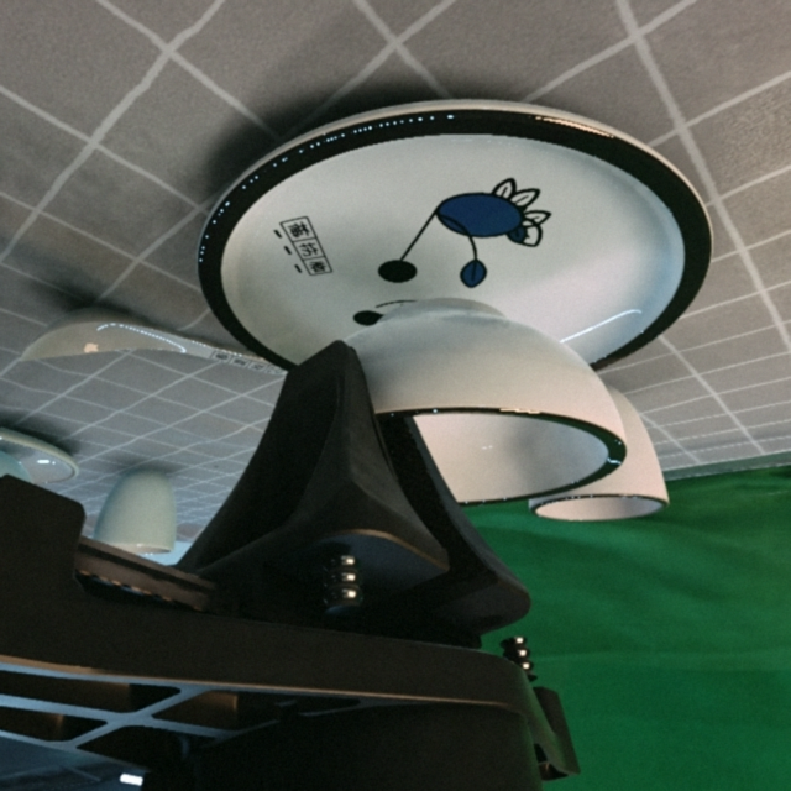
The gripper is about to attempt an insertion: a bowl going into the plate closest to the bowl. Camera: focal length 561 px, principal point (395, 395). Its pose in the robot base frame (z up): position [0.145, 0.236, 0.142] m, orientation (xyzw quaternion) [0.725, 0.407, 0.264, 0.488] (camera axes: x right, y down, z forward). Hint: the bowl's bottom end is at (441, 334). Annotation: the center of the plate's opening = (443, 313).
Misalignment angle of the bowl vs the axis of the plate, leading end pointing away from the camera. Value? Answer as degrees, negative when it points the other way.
0.7

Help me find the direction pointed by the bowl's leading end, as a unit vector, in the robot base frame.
[0.00, -0.03, -1.00]

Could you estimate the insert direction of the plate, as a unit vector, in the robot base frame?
[0.00, 0.00, -1.00]

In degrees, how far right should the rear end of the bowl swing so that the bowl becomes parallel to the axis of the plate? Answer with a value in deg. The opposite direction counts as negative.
-1.3

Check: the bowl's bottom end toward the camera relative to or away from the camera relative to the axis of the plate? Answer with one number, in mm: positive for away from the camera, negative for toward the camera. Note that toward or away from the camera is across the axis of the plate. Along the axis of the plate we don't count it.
-11

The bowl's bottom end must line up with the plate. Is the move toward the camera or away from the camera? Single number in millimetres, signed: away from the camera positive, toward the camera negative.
11

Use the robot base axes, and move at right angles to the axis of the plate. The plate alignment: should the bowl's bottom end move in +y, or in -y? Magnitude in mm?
-y, 4 mm

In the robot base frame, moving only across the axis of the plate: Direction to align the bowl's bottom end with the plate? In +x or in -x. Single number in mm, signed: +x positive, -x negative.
11

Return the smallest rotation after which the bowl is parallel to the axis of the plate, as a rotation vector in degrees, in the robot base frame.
[1, 0, 0]
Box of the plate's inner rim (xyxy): [212, 131, 692, 397]
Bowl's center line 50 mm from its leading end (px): (447, 464)
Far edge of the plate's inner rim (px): (444, 398)
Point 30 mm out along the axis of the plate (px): (444, 381)
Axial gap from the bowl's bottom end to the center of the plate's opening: 16 mm
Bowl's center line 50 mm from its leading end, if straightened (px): (443, 464)
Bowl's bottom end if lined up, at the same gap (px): (443, 348)
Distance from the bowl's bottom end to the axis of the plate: 11 mm
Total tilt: 1.5°
